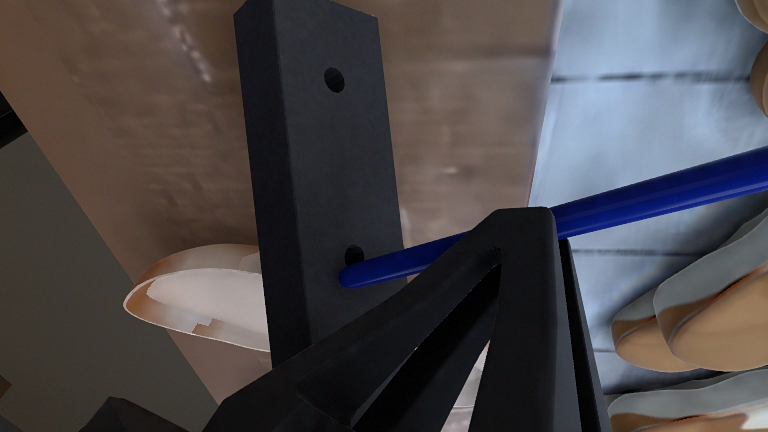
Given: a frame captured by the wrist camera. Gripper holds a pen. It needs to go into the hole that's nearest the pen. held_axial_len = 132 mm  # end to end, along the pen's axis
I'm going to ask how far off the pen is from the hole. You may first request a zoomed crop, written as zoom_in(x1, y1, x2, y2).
zoom_in(260, 200, 420, 360)
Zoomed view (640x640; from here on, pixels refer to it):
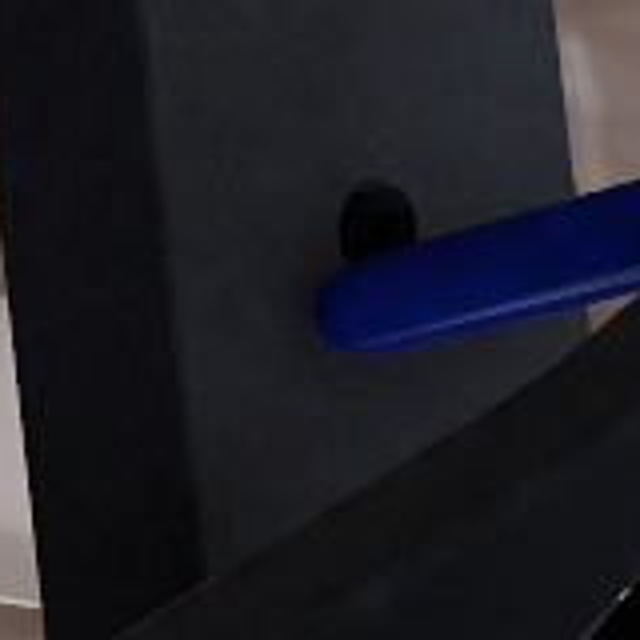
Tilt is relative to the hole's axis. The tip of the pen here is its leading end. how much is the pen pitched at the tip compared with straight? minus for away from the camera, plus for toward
+10°
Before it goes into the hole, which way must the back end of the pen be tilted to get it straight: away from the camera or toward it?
The back end must be tilted 10° toward the camera.
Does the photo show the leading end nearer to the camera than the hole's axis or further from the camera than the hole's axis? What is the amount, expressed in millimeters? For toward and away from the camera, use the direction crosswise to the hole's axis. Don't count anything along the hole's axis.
Nearer, 7 mm
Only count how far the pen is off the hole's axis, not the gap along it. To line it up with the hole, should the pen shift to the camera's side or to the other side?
the other side
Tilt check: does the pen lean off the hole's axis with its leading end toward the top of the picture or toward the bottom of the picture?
Down
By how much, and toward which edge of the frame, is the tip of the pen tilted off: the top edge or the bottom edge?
12° toward the bottom edge
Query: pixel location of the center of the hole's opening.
[378, 229]
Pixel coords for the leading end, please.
[338, 314]
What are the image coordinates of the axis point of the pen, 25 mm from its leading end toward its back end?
[591, 248]
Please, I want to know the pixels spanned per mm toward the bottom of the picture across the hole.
11.7
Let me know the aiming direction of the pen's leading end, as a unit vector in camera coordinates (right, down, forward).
[-0.79, 0.28, 0.55]
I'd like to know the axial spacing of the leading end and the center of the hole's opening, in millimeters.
3 mm
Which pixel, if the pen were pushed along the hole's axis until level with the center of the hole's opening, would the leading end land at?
[314, 313]
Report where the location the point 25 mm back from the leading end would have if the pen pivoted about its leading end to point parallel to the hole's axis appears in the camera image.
[560, 323]
